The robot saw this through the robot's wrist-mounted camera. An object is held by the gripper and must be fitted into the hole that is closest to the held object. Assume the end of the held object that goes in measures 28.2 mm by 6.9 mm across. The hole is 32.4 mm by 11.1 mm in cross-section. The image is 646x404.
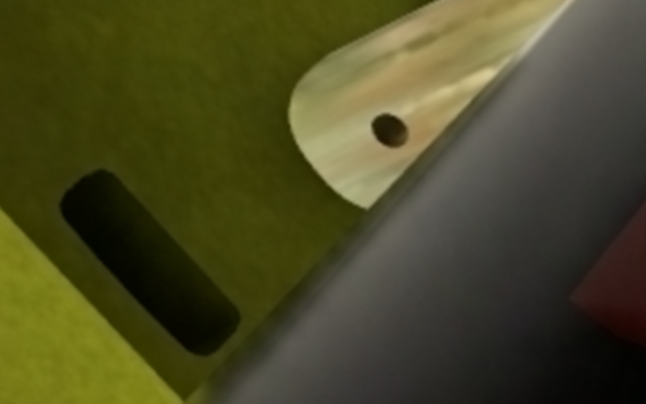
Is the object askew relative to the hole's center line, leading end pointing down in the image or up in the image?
up

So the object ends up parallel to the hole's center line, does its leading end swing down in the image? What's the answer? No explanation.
yes

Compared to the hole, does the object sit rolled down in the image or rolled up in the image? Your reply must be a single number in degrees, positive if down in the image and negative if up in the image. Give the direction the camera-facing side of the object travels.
1

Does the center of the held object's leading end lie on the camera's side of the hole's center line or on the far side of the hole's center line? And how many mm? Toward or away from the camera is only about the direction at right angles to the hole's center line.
far side, 21.6 mm

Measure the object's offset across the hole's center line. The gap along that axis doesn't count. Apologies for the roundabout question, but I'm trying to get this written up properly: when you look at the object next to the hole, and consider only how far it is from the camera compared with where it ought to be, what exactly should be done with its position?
Move it closer to the camera
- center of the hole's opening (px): (151, 264)
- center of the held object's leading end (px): (321, 159)
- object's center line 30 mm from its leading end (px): (459, 90)
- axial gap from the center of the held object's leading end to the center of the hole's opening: 15.6 mm
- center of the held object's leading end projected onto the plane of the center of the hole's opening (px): (256, 200)
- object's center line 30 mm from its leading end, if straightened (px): (452, 76)
